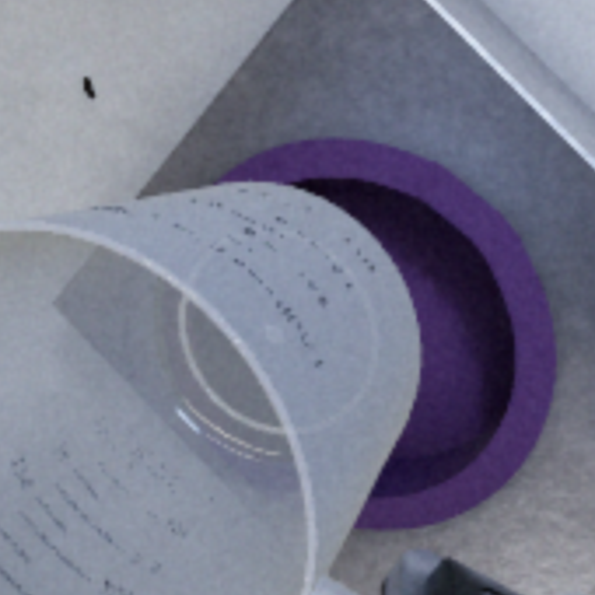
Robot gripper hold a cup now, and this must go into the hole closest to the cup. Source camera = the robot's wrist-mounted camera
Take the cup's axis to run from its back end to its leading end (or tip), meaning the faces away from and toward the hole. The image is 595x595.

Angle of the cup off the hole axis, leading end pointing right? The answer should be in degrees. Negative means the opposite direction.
-1

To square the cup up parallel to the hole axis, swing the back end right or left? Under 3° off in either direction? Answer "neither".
neither

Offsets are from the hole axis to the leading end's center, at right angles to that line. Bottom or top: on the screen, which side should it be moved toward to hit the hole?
bottom

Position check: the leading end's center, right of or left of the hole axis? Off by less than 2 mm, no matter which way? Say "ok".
left

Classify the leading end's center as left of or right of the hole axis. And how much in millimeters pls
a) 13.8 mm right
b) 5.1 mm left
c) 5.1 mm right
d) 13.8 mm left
d

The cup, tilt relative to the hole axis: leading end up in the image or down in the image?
down

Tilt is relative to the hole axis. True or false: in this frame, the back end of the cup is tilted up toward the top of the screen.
True

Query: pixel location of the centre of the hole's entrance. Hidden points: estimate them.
(345, 345)

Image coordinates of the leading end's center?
(276, 332)

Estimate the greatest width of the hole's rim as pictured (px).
342

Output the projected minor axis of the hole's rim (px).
300

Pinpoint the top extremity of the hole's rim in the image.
(350, 176)

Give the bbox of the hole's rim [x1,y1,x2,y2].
[194, 177, 515, 497]

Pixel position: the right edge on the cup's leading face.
(415, 354)

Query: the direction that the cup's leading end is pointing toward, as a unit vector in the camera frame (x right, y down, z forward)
[0.39, -0.27, 0.88]

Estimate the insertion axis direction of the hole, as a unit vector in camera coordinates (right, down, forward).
[0.41, -0.32, 0.85]

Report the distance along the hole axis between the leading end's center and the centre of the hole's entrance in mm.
5.7 mm

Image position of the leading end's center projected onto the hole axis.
(336, 354)

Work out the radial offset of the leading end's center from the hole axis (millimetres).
14.1
